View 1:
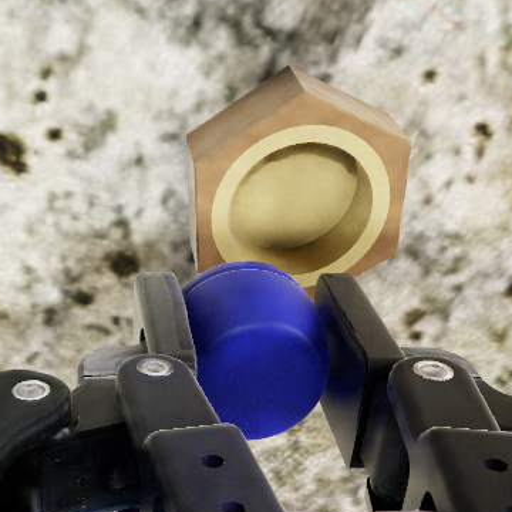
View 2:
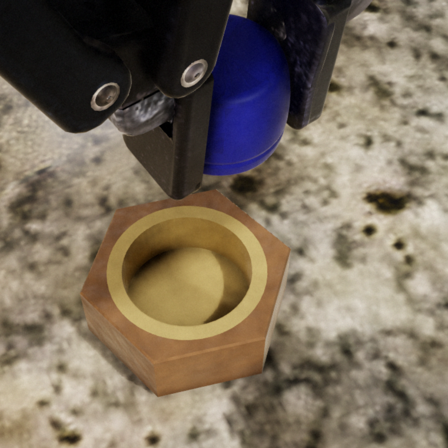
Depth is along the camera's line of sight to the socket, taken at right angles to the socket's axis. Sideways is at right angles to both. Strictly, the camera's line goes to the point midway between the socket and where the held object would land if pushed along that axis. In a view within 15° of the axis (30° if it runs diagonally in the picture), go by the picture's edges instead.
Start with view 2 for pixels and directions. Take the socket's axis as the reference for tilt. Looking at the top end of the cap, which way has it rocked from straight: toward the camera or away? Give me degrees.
Toward the camera, 4°

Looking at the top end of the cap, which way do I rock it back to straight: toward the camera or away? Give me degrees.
Away from the camera, 4°

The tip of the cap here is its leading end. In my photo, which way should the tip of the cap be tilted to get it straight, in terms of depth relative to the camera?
Toward the camera

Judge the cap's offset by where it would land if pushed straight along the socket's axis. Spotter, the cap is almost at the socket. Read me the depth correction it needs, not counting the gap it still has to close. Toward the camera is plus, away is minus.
+19 mm

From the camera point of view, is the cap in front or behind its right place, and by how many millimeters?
Behind, 19 mm

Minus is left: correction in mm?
-8 mm

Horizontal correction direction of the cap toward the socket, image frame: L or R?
L

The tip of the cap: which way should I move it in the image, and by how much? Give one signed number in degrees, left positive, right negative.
-3°
